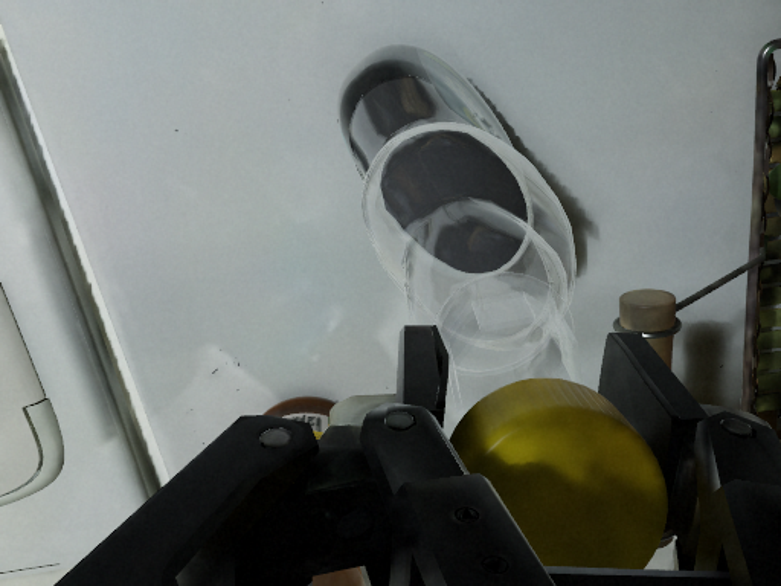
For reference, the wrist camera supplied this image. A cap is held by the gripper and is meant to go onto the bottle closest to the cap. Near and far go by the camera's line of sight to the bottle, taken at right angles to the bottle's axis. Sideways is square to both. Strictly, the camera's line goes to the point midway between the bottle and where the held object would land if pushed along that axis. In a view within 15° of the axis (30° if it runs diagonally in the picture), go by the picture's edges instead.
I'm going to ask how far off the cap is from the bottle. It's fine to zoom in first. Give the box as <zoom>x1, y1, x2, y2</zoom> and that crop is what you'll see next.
<zoom>280, 160, 700, 580</zoom>
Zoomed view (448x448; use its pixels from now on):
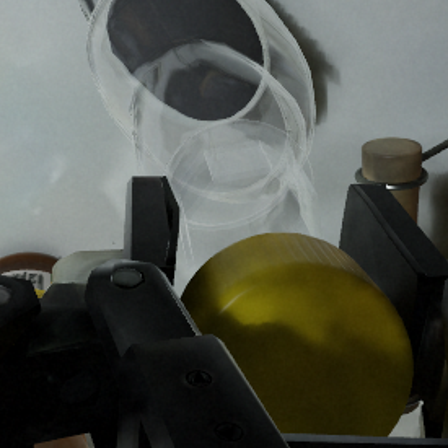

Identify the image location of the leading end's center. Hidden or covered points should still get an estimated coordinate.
(277, 333)

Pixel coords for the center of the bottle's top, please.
(251, 233)

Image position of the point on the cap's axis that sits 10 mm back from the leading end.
(291, 359)

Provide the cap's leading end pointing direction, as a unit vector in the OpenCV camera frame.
[-0.03, -0.18, 0.98]

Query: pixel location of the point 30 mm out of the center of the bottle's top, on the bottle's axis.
(284, 323)

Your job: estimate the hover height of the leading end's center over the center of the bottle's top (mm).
30.9

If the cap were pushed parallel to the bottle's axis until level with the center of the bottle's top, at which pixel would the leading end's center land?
(244, 239)

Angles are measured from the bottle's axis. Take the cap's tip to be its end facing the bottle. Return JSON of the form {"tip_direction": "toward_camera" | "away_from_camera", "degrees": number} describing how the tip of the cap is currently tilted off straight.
{"tip_direction": "away_from_camera", "degrees": 13}

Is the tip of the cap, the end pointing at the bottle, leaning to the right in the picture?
No

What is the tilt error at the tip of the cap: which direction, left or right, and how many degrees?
Left, 4°

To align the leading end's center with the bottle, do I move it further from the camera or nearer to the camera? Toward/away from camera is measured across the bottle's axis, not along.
Nearer

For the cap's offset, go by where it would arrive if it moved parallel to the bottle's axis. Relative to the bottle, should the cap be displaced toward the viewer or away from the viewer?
Toward the viewer
